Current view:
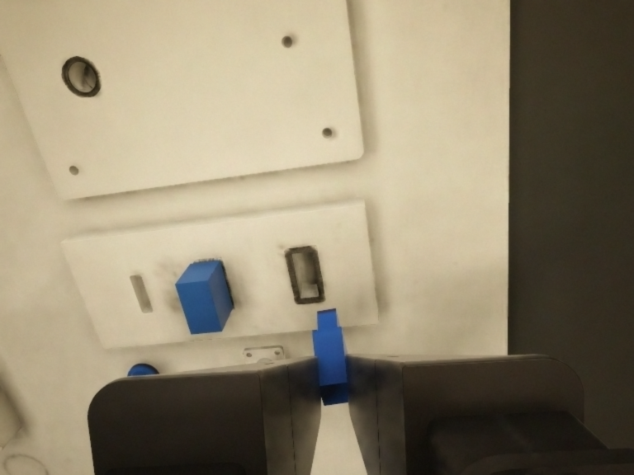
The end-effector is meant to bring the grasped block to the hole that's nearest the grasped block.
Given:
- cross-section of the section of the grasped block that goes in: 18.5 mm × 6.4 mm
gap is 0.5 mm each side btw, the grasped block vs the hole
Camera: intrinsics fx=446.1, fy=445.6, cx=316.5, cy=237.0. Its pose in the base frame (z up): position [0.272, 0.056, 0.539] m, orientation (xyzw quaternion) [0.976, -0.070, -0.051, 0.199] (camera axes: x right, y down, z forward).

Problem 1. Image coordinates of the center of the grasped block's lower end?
(331, 328)

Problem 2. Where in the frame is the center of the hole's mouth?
(305, 276)

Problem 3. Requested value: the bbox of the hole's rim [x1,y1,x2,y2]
[291, 251, 319, 299]

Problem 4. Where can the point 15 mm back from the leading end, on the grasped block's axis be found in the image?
(333, 363)

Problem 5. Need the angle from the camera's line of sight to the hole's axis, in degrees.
29

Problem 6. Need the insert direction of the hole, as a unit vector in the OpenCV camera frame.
[0.07, -0.40, 0.92]

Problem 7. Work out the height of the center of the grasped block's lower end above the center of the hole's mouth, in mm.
17.0

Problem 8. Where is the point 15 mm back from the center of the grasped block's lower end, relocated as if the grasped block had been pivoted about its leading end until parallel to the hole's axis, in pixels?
(329, 356)

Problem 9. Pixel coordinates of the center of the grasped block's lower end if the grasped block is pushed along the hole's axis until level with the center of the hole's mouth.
(333, 302)

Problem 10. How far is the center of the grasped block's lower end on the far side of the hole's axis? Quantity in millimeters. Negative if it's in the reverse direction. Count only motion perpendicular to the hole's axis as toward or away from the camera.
+9.8

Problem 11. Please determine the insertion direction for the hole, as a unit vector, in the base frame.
[0.00, 0.00, -1.00]

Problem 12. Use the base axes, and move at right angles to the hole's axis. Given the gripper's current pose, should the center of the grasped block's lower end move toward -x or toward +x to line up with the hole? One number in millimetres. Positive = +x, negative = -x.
-8.6

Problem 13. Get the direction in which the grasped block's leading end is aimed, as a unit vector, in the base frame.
[-0.06, 0.21, -0.98]

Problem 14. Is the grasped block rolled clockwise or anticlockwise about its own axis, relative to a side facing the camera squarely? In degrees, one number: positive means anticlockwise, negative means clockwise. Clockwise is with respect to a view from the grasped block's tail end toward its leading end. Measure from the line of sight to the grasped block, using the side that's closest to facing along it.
+8

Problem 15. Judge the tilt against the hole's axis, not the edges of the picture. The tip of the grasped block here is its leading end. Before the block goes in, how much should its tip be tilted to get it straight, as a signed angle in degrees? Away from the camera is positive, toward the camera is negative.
+11°

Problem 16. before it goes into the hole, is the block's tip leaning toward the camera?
yes

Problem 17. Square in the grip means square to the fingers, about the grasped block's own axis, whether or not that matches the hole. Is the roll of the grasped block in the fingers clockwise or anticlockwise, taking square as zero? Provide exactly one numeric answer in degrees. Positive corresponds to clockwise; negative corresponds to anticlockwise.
-8
